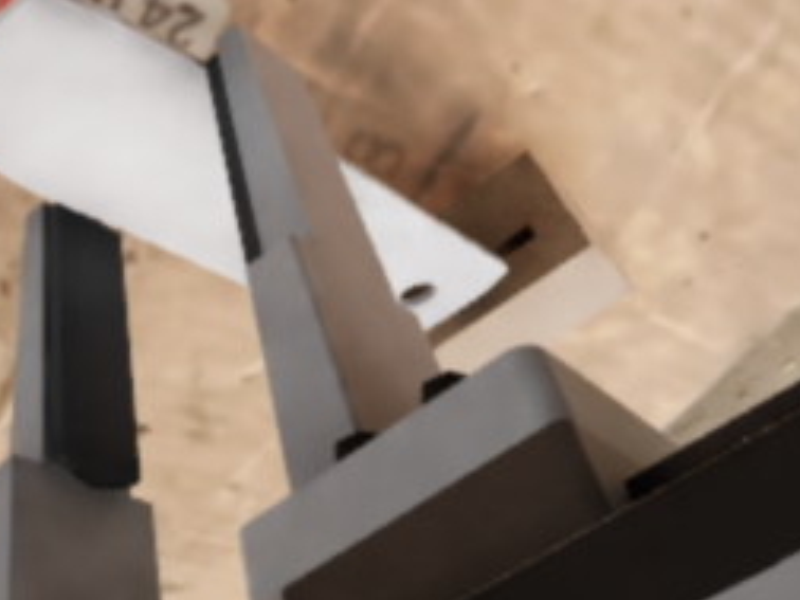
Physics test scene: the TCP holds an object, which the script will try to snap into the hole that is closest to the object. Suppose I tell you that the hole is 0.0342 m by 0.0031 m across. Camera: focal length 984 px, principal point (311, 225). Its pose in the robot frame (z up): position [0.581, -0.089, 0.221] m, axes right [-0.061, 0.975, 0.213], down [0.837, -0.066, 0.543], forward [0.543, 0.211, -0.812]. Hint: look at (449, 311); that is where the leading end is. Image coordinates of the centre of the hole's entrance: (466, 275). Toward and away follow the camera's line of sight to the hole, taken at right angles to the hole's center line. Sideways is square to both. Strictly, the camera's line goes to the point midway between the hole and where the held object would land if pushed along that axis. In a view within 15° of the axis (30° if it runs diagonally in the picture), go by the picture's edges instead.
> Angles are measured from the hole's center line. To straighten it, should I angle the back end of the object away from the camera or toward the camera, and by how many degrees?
Toward the camera, 7.3 degrees
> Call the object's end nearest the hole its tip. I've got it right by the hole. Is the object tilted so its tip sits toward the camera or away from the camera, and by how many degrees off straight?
Tip toward the camera, 7.3°
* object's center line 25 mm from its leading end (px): (388, 278)
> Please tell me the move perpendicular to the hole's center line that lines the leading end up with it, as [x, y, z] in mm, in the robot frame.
[-6.6, 3.4, -5.1]
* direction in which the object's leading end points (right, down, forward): [0.58, 0.33, 0.75]
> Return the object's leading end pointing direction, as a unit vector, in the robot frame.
[0.64, 0.70, -0.31]
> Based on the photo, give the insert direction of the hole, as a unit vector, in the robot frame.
[0.65, 0.64, -0.42]
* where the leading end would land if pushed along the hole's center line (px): (455, 314)
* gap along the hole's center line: 3 mm
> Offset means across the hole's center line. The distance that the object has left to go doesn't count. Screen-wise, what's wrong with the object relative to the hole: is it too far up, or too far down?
It's too far down on the screen.
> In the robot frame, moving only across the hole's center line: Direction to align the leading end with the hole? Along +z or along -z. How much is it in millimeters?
5 mm -z
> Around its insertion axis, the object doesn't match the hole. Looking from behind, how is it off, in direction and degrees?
Clockwise by 3.4°
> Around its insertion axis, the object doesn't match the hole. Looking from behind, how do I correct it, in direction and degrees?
Counter-clockwise by 3.4°
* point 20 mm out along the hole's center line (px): (430, 252)
